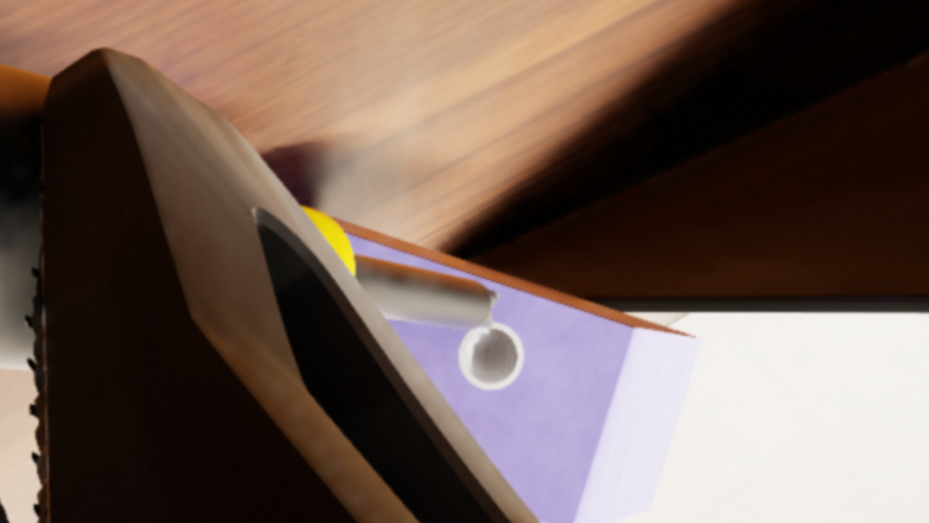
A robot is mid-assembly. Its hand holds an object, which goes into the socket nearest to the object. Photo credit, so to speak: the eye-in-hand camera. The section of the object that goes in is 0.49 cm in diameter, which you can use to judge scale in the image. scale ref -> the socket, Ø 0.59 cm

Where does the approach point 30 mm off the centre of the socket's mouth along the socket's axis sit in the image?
x=416, y=350
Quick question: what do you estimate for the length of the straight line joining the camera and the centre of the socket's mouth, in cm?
23.5 cm
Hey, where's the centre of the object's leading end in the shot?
x=487, y=308
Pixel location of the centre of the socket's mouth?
x=491, y=355
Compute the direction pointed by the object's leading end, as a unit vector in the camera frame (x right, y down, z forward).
[0.29, 0.20, 0.94]
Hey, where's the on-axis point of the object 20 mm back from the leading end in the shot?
x=416, y=295
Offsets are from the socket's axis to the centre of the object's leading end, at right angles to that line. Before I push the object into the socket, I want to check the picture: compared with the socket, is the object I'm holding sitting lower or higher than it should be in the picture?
higher
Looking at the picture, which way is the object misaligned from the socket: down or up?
Up
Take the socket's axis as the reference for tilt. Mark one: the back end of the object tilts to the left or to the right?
left
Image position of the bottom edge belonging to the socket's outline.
x=491, y=383
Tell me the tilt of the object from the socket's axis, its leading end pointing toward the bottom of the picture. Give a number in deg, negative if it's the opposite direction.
1
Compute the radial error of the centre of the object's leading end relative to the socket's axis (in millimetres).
6.3
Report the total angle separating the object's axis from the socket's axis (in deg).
5
